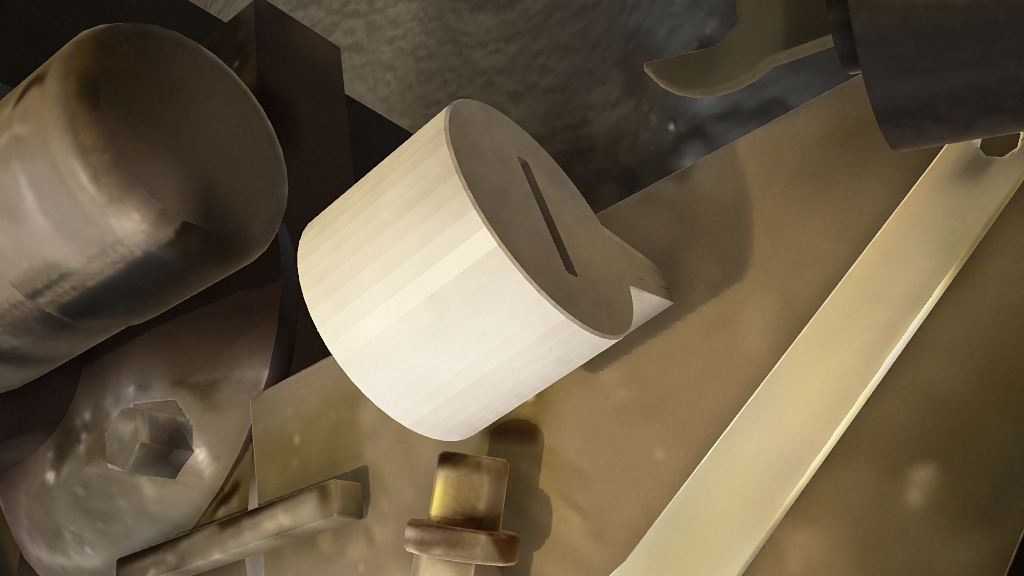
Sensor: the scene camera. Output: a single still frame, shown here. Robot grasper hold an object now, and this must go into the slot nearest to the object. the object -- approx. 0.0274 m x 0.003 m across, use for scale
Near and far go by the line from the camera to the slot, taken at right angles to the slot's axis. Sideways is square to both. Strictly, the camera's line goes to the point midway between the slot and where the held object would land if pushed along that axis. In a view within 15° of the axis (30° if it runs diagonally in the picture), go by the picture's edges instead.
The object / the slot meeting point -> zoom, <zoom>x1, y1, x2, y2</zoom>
<zoom>260, 0, 800, 540</zoom>
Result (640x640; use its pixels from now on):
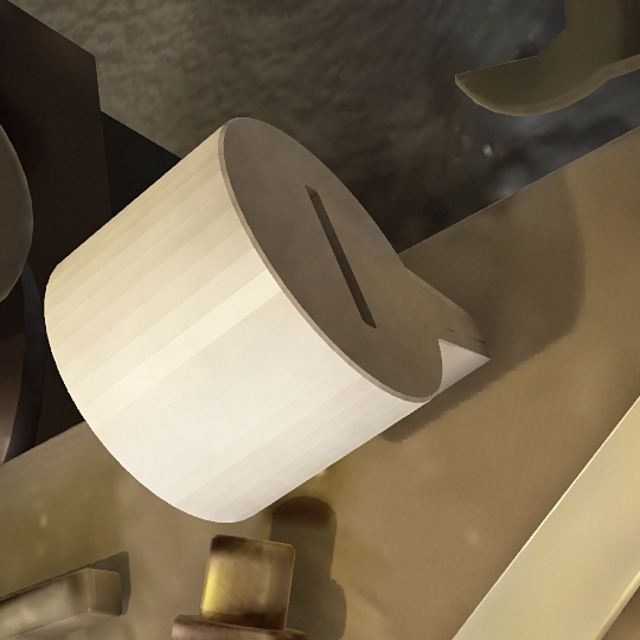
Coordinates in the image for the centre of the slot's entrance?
(339, 254)
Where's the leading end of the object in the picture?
(459, 34)
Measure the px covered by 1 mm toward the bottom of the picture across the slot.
6.4
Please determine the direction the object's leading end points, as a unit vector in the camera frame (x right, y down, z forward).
[-0.85, 0.09, 0.52]
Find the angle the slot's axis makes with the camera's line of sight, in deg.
71
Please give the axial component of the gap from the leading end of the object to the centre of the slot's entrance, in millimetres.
36.3
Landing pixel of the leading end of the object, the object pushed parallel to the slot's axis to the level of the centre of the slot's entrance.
(259, 193)
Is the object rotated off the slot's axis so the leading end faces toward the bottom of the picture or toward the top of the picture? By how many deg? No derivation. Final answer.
24° up
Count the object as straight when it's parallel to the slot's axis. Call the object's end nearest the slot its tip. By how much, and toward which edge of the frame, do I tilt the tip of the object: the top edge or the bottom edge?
24° toward the bottom edge
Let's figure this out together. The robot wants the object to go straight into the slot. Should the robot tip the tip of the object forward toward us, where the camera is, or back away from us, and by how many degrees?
Forward toward us, 14 degrees.
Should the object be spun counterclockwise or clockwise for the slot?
Clockwise
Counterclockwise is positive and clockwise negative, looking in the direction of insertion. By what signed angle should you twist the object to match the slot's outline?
-2°
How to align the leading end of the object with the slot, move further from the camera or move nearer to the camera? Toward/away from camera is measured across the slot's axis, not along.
further
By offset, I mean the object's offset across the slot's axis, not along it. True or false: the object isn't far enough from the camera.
True
